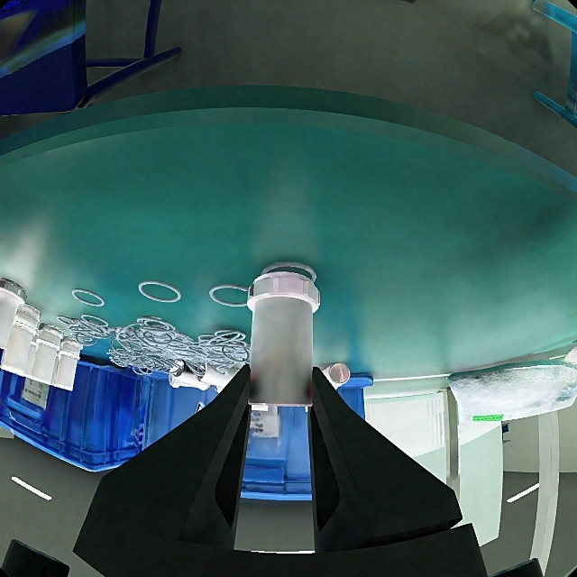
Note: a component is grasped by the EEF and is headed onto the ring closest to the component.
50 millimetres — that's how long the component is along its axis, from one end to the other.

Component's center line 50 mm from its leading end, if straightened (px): (280,404)
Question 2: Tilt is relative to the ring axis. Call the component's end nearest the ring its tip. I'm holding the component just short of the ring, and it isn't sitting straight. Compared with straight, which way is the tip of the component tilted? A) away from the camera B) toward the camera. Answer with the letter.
B
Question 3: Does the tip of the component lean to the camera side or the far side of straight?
It leans to the camera side, by 2.4°.
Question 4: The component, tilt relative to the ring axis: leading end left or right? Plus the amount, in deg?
Right, 0.2°
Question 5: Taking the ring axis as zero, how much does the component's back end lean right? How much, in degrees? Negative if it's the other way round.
-0.2
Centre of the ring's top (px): (288,279)
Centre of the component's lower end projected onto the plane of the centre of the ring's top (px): (283,278)
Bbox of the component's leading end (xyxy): [252, 270, 314, 297]
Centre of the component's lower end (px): (283,285)
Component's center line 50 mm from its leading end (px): (280,404)
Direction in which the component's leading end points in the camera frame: [0.02, -0.91, 0.42]
